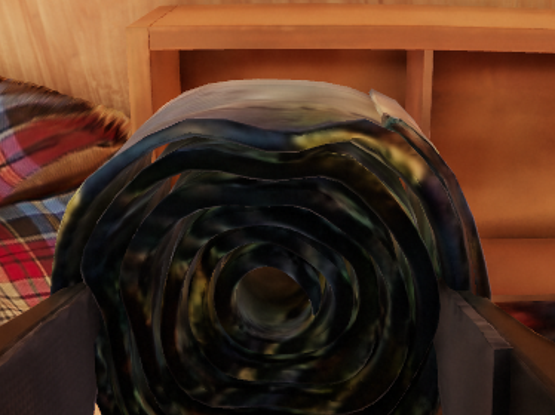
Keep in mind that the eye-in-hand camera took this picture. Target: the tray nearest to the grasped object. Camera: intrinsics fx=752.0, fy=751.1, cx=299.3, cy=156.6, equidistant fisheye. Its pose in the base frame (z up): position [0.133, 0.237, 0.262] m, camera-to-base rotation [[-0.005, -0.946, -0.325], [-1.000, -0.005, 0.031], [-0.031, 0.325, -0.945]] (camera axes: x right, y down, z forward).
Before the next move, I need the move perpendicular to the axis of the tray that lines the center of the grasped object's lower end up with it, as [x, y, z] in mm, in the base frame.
[0.7, 0.3, 0.0]
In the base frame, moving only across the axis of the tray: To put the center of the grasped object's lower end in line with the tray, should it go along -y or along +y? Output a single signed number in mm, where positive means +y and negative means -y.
0
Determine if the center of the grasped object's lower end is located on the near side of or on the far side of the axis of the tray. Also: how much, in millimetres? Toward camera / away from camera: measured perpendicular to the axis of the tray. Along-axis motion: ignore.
Far side, 1 mm
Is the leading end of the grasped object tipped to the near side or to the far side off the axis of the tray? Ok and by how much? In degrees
Far side, 5°
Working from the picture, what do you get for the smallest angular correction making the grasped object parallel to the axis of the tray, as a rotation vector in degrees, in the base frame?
[-1, -5, 0]
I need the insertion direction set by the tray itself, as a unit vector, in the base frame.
[0.00, 0.00, -1.00]
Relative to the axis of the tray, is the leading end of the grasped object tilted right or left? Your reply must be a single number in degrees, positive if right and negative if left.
0
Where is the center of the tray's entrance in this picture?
(287, 179)
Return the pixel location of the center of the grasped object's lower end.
(282, 227)
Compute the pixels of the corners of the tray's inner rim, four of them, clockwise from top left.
(148, 48), (425, 48), (412, 297), (166, 294)
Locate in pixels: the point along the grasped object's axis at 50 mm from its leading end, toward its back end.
(273, 308)
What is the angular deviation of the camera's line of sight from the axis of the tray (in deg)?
21°
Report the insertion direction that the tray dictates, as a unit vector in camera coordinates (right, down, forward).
[0.03, -0.32, 0.95]
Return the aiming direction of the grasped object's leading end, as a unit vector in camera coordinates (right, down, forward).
[0.02, -0.24, 0.97]
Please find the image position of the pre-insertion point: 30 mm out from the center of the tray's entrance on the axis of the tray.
(282, 219)
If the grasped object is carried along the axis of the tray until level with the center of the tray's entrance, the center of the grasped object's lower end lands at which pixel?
(288, 182)
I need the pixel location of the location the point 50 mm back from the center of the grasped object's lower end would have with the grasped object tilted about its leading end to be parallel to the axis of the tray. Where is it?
(269, 328)
